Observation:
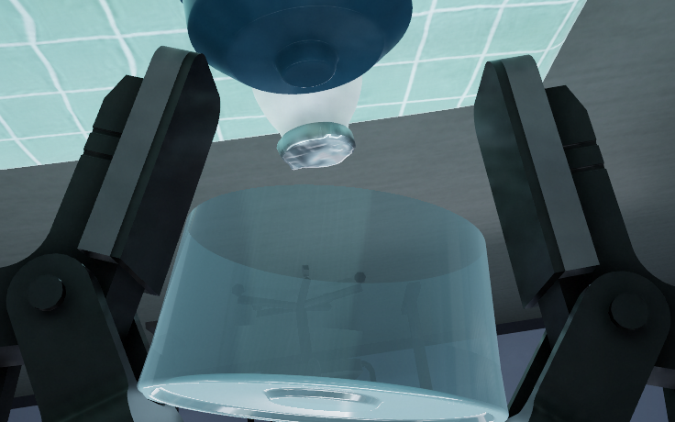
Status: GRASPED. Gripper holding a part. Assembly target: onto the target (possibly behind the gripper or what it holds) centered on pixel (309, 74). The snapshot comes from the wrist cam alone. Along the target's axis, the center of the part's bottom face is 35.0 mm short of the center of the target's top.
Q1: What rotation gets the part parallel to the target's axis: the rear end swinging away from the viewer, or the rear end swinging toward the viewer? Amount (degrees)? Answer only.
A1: 1 degree away

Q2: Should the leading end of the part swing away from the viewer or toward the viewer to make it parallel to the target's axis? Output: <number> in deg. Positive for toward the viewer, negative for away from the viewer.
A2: 1

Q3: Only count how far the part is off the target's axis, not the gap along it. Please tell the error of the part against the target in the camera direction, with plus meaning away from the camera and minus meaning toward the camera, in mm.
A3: -6.6 mm

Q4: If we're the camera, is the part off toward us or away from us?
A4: toward us

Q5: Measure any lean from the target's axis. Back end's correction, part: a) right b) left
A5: a

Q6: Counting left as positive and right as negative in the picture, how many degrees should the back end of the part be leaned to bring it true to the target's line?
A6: -12°

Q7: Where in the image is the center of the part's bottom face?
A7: (335, 242)

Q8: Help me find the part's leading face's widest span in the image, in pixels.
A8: 301

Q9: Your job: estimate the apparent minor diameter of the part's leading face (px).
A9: 97

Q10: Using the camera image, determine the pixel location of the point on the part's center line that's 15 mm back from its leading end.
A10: (328, 334)

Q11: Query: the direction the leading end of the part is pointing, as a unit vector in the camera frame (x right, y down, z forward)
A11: [0.07, -0.93, 0.36]

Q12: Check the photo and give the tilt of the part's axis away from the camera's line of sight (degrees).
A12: 72

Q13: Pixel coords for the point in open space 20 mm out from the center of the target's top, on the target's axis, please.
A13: (323, 173)

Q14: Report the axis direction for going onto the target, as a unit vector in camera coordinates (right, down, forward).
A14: [-0.15, -0.93, 0.34]

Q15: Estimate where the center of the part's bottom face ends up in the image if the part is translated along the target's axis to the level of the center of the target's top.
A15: (307, 55)

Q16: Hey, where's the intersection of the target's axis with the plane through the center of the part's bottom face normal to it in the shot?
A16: (336, 254)

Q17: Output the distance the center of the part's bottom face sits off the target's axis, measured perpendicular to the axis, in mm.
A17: 6.6
